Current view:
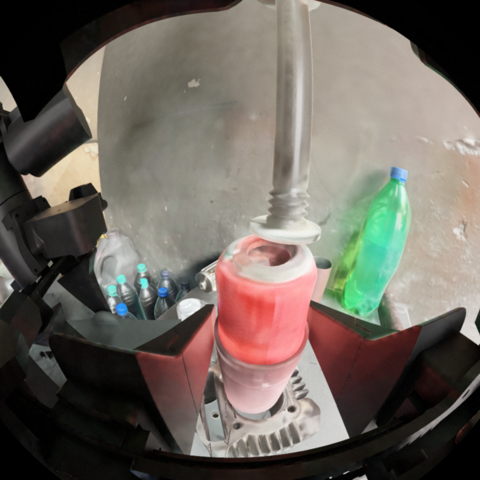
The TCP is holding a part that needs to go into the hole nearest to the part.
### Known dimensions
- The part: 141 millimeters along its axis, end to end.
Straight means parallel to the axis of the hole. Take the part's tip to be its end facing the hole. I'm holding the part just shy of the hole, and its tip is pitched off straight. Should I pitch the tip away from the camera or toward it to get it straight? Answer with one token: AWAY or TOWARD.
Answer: TOWARD
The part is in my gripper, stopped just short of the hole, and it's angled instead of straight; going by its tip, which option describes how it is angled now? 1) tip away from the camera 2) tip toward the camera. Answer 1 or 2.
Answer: 1
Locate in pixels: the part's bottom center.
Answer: [253, 389]
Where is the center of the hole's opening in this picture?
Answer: [257, 396]
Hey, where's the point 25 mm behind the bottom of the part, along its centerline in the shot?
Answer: [254, 379]
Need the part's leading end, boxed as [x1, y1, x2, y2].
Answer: [225, 366, 280, 413]
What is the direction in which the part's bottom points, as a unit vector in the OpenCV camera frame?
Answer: [0.00, 0.87, 0.50]
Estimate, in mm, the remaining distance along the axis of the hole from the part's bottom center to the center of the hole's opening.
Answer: Hard to tell at this size: about 5 to 26 mm. A closer look would help.
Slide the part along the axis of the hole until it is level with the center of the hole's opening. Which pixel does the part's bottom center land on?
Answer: [251, 396]
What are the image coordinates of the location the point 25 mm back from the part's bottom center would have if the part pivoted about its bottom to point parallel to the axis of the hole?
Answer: [256, 376]
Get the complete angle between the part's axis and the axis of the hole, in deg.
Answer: 6°
